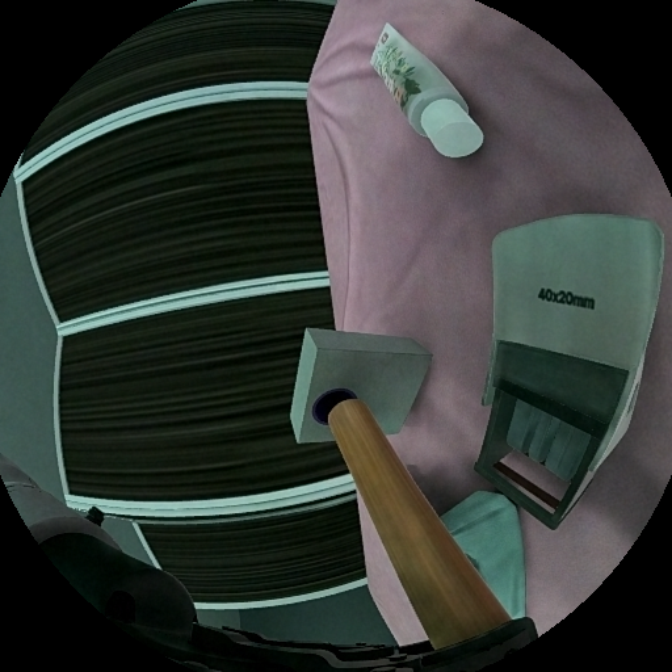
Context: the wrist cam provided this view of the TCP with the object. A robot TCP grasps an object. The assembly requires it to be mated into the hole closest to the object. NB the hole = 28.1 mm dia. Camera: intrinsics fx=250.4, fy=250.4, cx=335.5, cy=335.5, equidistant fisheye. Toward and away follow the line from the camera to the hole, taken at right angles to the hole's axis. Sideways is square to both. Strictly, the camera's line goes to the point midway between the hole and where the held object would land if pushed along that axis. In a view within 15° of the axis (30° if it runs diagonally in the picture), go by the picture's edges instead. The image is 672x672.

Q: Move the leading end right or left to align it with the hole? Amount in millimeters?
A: Left, 5 mm
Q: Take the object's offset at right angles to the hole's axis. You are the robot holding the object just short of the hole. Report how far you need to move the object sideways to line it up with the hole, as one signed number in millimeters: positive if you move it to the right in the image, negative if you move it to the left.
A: -5 mm
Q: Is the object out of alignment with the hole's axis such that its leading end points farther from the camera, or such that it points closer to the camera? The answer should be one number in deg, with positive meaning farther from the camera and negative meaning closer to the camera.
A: 0.6
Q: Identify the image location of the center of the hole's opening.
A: (335, 407)
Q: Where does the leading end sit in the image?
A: (347, 414)
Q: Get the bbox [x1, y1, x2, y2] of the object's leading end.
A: [327, 397, 367, 429]
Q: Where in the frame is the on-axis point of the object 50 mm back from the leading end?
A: (380, 476)
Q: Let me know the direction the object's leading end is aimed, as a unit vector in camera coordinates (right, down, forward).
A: [-0.29, -0.40, 0.87]
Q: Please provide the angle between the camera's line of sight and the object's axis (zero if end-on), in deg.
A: 46.7°
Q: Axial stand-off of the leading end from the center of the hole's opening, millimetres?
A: 12 mm
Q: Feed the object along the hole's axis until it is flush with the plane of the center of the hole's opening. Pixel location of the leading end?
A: (341, 402)
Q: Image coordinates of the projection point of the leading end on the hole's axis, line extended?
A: (341, 419)
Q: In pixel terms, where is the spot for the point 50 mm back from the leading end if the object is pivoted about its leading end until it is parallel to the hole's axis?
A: (381, 475)
